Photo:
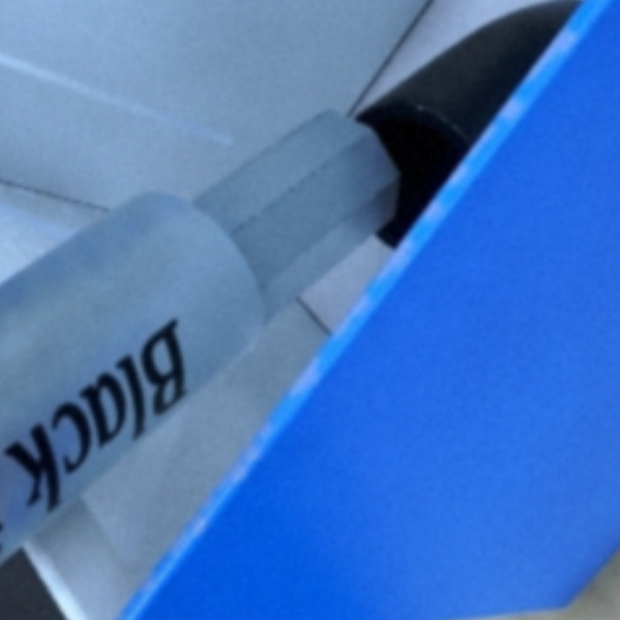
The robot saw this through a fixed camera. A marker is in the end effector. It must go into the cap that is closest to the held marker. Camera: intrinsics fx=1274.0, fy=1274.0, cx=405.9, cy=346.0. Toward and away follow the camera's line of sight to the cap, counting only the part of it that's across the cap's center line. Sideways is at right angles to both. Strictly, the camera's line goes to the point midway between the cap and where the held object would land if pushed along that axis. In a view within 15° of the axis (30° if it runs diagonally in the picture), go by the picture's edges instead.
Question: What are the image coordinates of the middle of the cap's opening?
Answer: (414, 185)
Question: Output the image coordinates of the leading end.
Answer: (346, 171)
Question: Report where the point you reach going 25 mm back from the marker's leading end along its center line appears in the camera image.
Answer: (216, 270)
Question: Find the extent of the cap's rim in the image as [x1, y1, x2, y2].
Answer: [352, 117, 477, 249]
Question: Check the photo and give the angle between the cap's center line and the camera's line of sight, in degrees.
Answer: 41
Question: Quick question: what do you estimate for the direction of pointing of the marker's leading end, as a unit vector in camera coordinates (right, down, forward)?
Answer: [0.54, -0.53, 0.65]
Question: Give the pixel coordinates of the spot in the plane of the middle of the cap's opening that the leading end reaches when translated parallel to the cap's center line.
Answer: (358, 161)
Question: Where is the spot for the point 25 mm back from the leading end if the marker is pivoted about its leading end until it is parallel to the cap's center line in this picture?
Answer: (223, 267)
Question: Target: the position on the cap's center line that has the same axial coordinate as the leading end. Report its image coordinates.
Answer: (402, 195)
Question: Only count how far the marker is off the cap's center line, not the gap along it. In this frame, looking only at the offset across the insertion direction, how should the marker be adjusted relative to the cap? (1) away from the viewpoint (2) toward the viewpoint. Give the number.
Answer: 2
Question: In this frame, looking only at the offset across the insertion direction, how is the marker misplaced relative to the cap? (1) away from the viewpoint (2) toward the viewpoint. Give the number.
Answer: 1
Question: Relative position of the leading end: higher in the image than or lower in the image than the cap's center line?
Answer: higher
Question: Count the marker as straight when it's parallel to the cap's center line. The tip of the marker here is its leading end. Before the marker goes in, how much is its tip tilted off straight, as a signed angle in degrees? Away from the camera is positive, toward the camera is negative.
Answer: -3°
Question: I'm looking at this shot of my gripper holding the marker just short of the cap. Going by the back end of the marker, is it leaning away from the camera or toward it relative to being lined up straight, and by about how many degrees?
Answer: Away from the camera, 3°
